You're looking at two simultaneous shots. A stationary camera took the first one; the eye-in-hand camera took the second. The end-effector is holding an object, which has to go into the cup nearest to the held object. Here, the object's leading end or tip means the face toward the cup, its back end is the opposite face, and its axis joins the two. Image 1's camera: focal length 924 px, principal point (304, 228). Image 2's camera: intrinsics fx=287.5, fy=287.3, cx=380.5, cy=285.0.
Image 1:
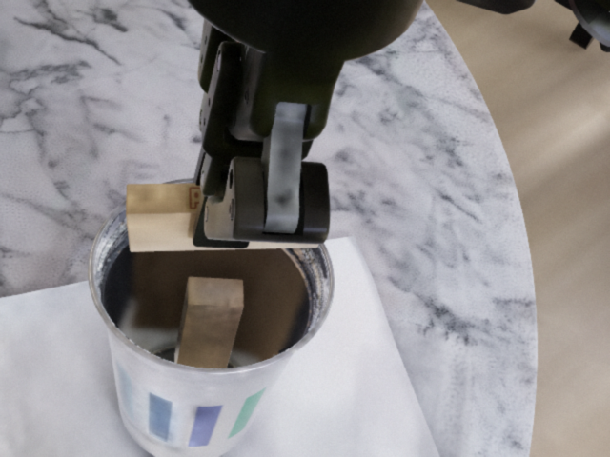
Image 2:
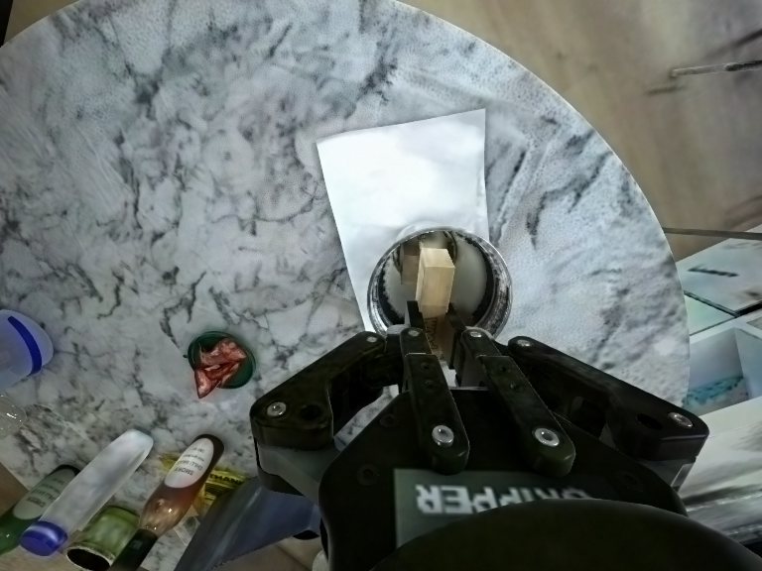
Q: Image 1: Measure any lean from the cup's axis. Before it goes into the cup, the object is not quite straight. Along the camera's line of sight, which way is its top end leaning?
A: Toward the camera
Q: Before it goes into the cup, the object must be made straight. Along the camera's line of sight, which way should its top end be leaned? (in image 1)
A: Away from the camera
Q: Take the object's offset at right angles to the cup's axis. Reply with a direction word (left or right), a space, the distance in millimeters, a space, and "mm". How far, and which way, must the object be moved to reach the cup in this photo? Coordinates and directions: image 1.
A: left 0.9 mm
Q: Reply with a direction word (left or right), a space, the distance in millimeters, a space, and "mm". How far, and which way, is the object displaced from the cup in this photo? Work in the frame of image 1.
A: right 0.9 mm
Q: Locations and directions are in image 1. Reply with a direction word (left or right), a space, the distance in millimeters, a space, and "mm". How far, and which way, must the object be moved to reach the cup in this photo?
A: left 0.9 mm
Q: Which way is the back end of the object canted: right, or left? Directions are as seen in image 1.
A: It's canted left.
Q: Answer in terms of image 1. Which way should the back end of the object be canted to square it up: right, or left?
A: It should be canted right.
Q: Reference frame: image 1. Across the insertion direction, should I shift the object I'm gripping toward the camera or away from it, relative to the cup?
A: I should shift it toward the camera.
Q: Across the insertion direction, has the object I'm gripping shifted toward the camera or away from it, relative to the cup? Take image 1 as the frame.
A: It has shifted away from the camera.
